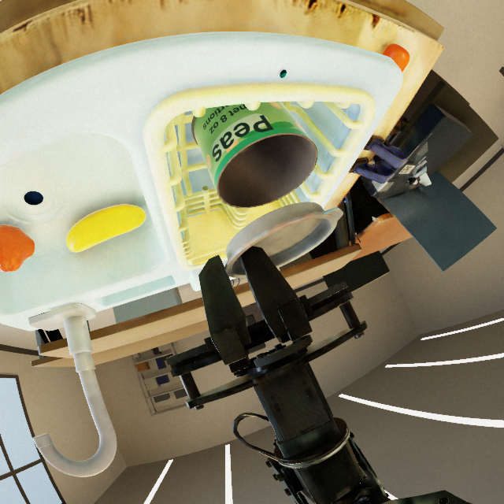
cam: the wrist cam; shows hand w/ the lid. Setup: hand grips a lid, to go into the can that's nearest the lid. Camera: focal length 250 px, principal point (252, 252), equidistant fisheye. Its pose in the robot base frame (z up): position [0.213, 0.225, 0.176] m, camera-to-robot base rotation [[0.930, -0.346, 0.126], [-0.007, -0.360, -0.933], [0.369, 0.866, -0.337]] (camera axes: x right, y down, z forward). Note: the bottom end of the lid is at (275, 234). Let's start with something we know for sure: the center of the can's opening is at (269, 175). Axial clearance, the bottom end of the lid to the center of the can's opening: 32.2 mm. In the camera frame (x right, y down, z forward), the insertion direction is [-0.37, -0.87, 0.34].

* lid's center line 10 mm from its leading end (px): (283, 249)
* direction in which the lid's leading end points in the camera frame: [-0.39, -0.86, 0.33]
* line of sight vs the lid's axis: 70 degrees
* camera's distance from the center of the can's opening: 14.7 cm
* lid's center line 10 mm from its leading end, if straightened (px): (283, 249)
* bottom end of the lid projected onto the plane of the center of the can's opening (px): (253, 189)

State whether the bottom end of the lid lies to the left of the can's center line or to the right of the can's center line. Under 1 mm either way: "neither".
left

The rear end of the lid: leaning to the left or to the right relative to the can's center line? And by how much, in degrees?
1 degree right

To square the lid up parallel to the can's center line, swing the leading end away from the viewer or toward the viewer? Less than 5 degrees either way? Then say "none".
none

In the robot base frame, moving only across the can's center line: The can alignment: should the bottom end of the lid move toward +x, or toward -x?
+x

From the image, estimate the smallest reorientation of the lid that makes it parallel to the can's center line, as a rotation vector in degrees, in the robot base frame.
[-1, -1, 0]

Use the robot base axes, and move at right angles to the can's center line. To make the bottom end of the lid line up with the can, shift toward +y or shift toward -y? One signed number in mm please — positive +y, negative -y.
9.6

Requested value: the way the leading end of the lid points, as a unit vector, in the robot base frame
[-0.02, 0.01, -1.00]

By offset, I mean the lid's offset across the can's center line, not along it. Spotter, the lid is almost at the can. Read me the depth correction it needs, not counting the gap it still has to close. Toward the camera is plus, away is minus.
+6.3 mm

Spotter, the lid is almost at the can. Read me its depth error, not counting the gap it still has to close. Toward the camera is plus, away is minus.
-6.3 mm

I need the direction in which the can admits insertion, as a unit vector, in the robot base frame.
[0.00, 0.00, -1.00]
